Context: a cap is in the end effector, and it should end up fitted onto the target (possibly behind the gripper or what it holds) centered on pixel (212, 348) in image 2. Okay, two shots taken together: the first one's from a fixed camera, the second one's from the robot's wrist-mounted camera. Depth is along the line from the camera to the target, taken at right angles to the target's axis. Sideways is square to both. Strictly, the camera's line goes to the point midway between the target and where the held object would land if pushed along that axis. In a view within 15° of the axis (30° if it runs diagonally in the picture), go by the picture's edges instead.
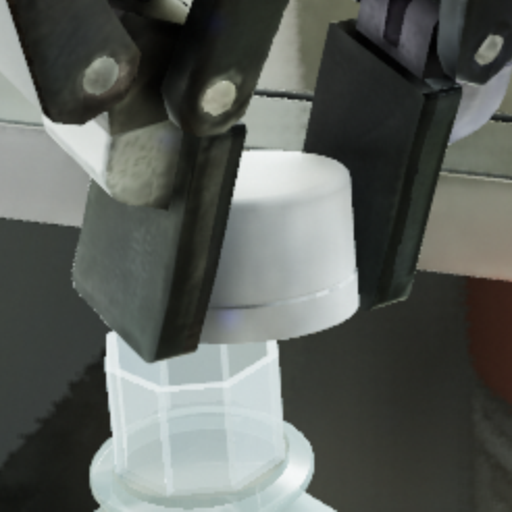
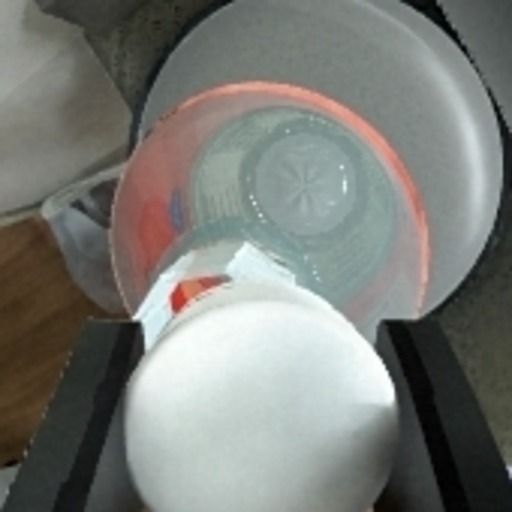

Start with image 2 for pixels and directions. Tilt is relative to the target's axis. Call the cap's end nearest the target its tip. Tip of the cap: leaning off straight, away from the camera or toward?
Away

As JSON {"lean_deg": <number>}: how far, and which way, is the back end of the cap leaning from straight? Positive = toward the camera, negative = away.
{"lean_deg": 12}

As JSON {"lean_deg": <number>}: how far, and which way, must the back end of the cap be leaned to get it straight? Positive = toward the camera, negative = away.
{"lean_deg": -12}

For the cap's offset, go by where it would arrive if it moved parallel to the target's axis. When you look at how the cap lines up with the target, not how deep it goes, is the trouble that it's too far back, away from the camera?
Yes

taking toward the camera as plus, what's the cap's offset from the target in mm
-1.3 mm

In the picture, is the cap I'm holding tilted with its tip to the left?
Yes

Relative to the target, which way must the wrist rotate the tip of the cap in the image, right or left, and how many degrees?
Right, 3 degrees

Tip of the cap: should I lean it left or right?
Right.

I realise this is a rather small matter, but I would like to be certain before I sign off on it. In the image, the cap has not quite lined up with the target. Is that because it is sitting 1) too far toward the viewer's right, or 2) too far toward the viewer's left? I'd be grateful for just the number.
1

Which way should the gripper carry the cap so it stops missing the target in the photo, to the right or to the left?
It should carry it to the left.
